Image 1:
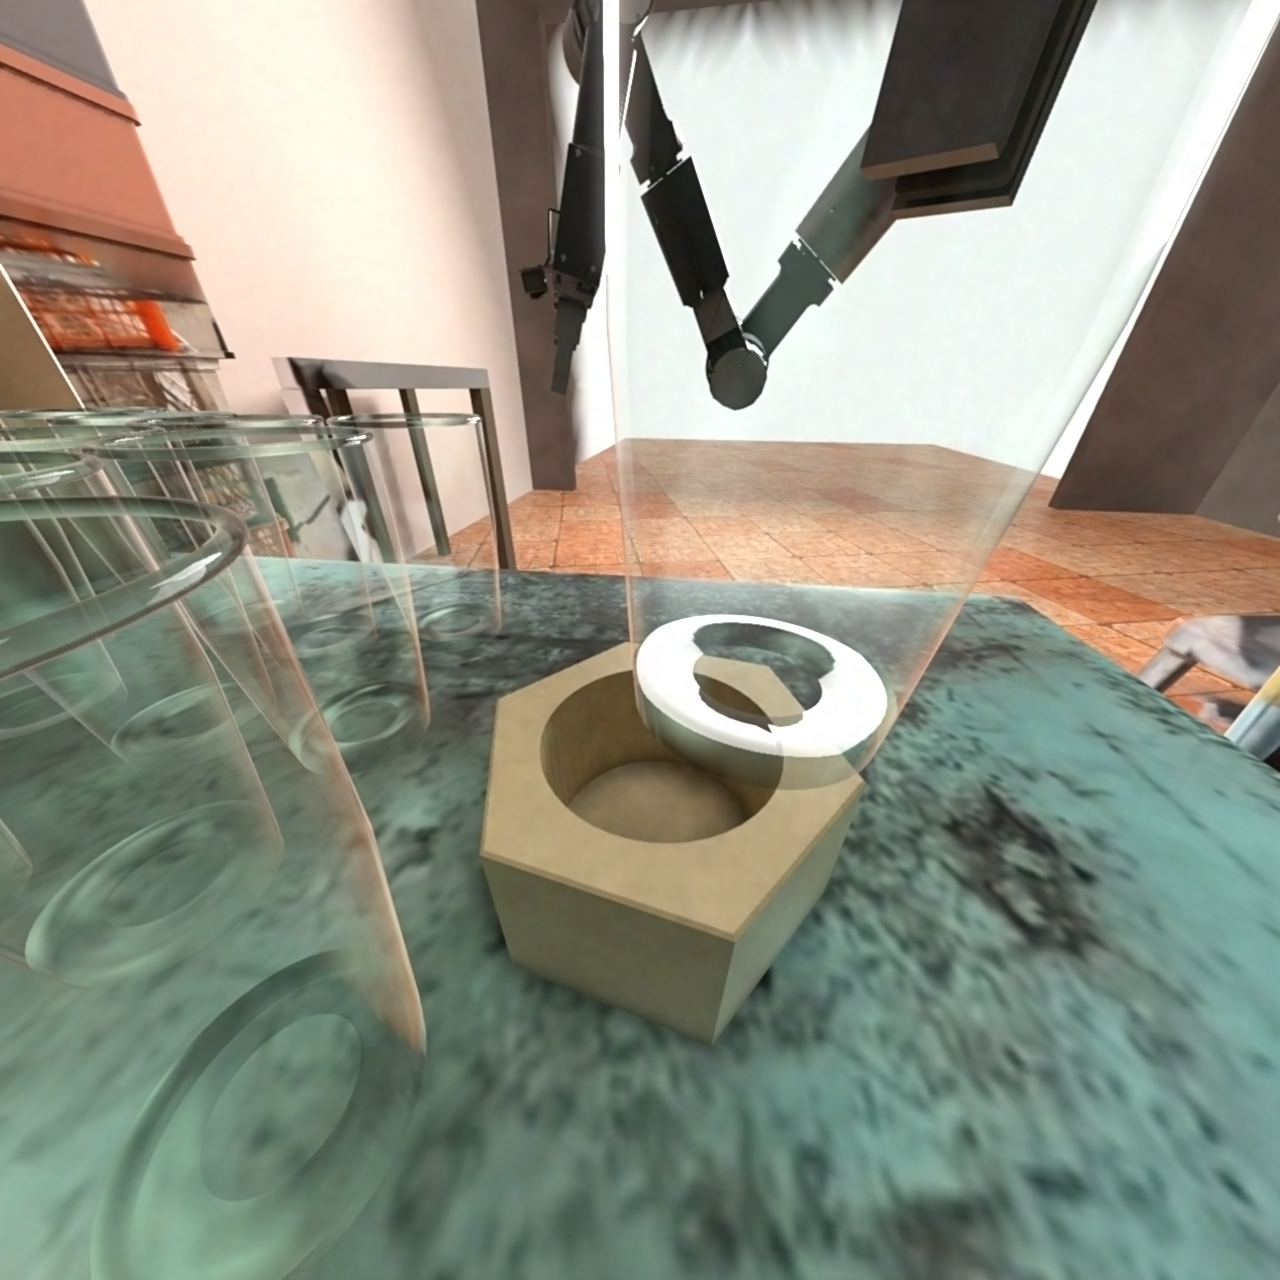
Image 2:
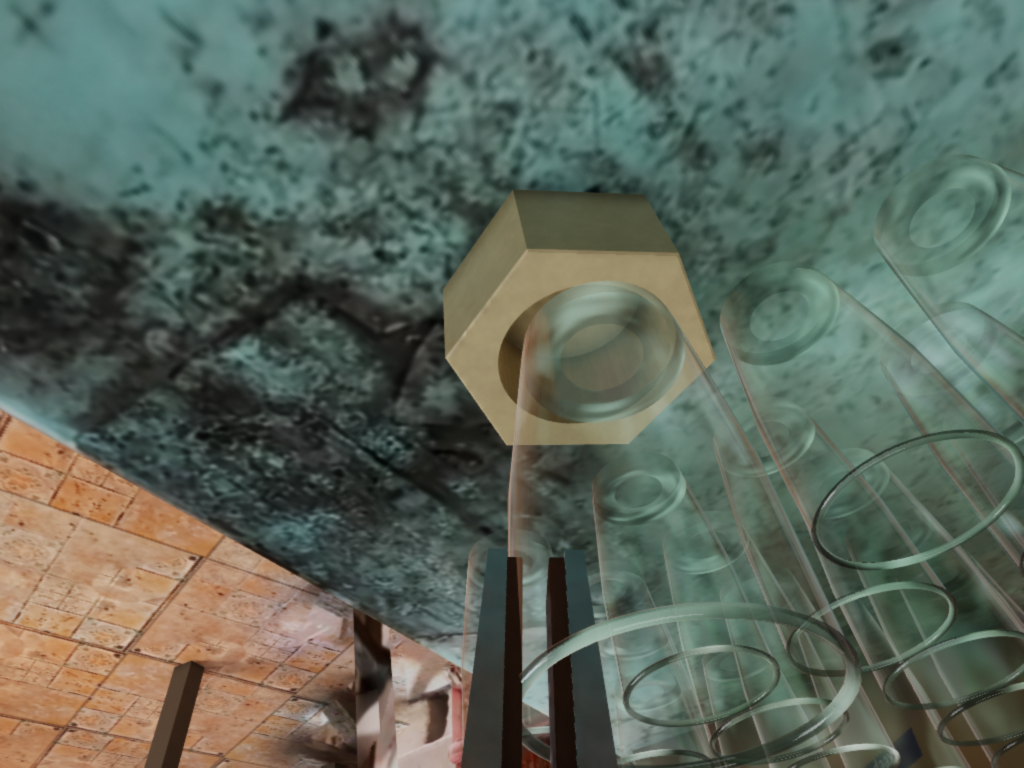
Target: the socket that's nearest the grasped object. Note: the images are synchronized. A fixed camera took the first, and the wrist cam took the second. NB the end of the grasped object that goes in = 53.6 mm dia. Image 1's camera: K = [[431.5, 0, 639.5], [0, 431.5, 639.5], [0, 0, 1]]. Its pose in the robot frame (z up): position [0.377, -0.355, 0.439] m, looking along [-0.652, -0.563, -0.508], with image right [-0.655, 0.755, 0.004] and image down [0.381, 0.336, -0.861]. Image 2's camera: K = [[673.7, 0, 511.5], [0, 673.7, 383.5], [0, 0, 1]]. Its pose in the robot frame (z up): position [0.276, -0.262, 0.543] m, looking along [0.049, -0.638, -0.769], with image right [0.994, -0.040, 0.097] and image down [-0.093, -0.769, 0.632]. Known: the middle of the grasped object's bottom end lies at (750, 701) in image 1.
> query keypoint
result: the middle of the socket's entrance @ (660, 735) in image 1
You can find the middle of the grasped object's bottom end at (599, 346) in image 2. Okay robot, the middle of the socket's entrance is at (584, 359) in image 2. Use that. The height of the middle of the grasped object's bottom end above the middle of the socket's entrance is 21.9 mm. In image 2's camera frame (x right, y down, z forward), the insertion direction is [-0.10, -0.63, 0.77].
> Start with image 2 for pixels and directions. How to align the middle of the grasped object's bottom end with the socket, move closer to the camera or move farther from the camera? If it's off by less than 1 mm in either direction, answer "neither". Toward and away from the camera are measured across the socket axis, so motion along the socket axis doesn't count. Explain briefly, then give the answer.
Image 2: leading end at (599, 346), socket at (584, 359)
Image 1: leading end at (750, 701), socket at (660, 735)
Let g be the gap along the axis, d the offset away from image 2's camera, and s the offset to the right in image 2
s ≈ 5.6 mm
In image 2 it looks -2.5 mm out along the axis: 0.63 g + 0.78 d - 0.01 s = -2.5
In image 1 it looks 17.3 mm across the axis (right is positive): -0.93 d - 0.37 s = 17.3
Solving: g = 21.9 mm, d = -20.8 mm
=> farther

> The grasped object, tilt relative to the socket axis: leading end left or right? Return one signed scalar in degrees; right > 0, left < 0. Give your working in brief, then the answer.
Leading end at (599, 346)
50 mm back along its center line: (628, 470)
If it were straight, that would be at (640, 470)
The difference has a component of 11.0 px left
At about 4.24 px/mm, that's 11.0 / 4.24 = 2.6 mm
Its rear end leans asin(2.6 / 50) = 3° that way, so its leading end points right
=> 3

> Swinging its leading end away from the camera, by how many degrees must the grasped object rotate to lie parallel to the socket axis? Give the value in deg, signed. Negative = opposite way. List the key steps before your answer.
If it were straight, the grasped object would be seen about 38° from end-on
It's seen about 37° from end-on
Its rear end leans 38 - 37 = 1° closer to the camera, so its leading end points farther from the camera
=> -1
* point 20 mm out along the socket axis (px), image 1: (663, 668)
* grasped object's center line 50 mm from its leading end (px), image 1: (808, 413)
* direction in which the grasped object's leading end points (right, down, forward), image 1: [-0.04, 0.88, 0.47]
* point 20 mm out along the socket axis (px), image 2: (595, 397)
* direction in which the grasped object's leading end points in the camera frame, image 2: [-0.04, -0.63, 0.77]
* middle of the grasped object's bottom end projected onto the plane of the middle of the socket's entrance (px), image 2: (585, 306)
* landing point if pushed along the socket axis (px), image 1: (737, 779)
